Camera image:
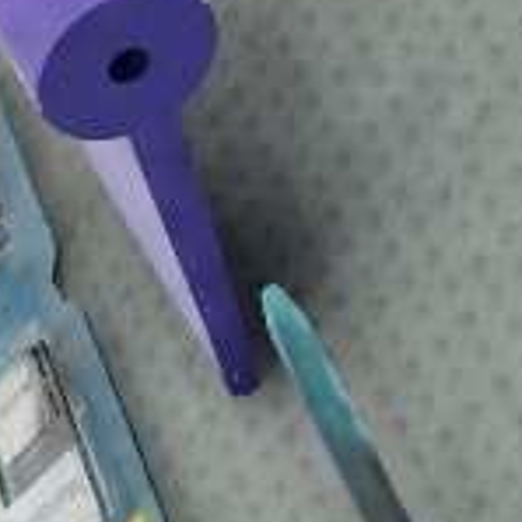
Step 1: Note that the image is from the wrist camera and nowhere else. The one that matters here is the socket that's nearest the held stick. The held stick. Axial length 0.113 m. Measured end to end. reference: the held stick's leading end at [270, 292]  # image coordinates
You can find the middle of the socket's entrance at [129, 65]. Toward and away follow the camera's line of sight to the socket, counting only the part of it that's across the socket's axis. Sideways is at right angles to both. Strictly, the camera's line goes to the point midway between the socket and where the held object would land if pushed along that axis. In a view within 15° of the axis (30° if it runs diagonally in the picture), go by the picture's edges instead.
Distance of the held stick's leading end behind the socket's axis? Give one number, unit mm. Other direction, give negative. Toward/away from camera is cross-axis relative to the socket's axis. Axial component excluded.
7.0

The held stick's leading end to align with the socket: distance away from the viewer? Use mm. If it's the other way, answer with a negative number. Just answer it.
-7.0

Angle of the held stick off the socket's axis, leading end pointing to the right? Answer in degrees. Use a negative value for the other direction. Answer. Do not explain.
5

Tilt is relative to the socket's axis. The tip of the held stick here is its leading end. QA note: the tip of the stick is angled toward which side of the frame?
Right

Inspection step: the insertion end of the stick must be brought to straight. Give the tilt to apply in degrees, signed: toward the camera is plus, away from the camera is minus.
4°

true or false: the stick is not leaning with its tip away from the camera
false

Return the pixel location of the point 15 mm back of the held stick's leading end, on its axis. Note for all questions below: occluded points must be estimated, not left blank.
[329, 408]

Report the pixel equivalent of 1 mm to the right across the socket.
10.3

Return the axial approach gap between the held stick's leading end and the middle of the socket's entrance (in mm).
26.8 mm

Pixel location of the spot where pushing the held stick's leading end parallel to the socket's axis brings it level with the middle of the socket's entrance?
[151, 107]

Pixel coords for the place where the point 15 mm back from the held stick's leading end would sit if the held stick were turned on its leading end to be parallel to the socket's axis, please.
[344, 407]

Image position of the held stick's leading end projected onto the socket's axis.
[249, 253]
